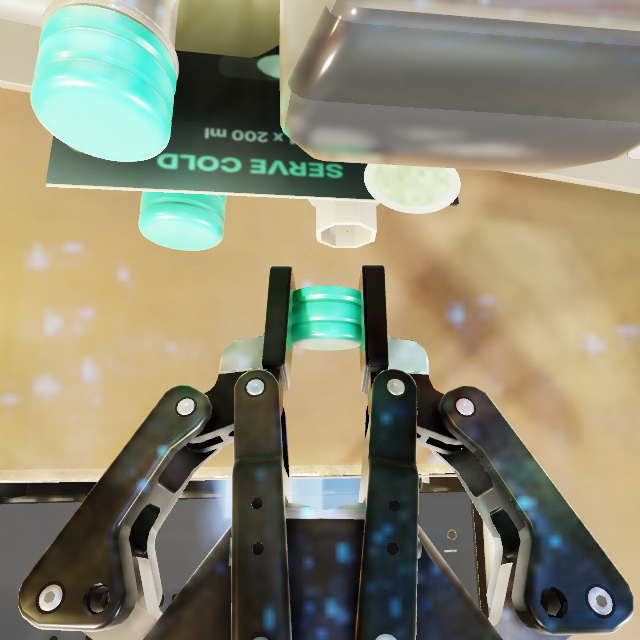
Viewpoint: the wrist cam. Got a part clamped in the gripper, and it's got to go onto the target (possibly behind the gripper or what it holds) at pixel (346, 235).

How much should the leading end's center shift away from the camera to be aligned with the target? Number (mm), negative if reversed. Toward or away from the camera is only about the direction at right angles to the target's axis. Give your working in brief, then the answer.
Leading end at [326, 296], target at [346, 235]
Gap along the axis ≈ 16.6 mm
Pushed straight on, it lands at [326, 250]
Its miss has a component of 14.7 px away from the camera
Scale that way ≈ 1.22 px/mm
Offset = 14.7 / 1.22 = 12.0 mm
Answer: -12.0
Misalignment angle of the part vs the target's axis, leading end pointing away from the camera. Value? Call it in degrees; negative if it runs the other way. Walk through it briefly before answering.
If it were straight, the part would be seen about 73° from end-on
It's seen about 73° from end-on
Its tail end leans 73 - 73 = 0°
Answer: 0
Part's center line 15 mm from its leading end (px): [326, 339]
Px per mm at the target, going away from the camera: 1.3
